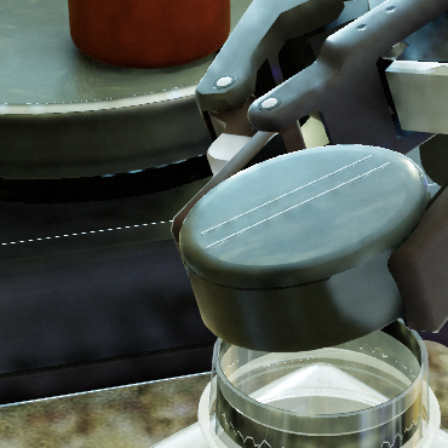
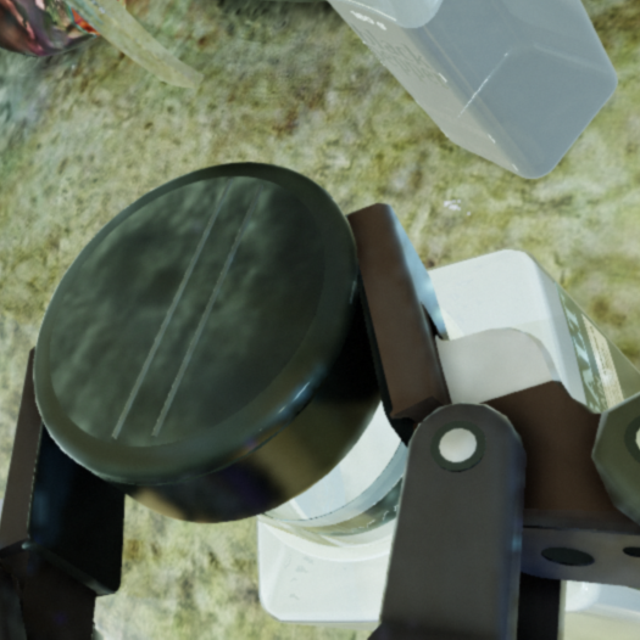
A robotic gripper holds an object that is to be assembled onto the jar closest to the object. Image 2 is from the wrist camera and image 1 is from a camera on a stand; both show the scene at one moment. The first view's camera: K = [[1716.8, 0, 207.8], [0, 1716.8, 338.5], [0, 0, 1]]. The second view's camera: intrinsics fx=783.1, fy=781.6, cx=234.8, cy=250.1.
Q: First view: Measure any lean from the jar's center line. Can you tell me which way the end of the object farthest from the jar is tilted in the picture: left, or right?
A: Left
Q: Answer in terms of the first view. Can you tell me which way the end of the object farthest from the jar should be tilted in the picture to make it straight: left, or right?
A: Right
